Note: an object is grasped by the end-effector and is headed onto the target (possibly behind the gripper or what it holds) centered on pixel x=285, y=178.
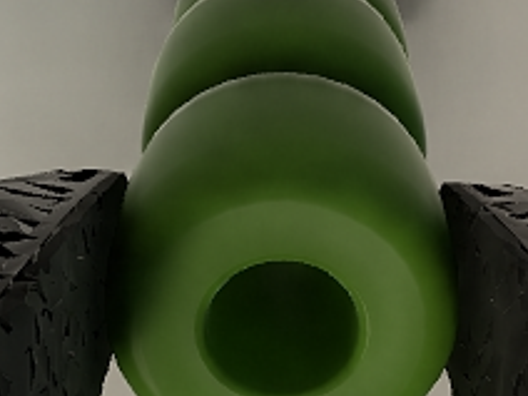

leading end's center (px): (281, 200)
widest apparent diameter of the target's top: 276 px
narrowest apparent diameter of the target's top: 231 px
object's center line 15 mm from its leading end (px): (282, 298)
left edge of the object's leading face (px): (136, 205)
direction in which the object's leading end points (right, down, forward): [-0.01, -0.30, 0.95]
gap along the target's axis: 0.0026 m
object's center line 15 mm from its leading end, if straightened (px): (286, 312)
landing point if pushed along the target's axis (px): (281, 184)
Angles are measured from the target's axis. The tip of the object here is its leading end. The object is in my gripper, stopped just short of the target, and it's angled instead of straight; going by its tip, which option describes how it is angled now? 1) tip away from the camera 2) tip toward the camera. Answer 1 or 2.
1
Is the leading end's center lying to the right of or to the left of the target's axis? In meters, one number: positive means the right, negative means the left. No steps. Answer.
-0.0004
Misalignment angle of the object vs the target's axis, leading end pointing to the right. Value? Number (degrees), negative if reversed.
1
